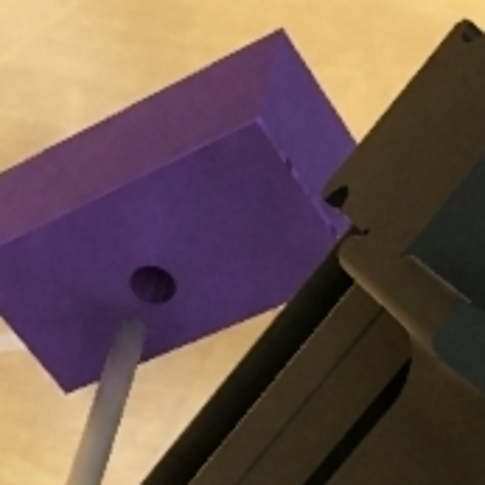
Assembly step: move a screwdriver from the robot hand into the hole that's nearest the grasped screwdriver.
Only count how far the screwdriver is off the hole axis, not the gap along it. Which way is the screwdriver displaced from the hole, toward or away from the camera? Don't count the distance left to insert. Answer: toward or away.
away

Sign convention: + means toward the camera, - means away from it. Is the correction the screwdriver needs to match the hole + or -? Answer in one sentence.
The correction is +.

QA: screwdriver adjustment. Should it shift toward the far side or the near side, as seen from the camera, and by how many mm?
Near side, 6.8 mm

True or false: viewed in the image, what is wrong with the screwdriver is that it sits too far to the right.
False

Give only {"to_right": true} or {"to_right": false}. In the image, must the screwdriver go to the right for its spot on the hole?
{"to_right": true}

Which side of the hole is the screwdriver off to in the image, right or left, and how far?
Left, 0.9 mm
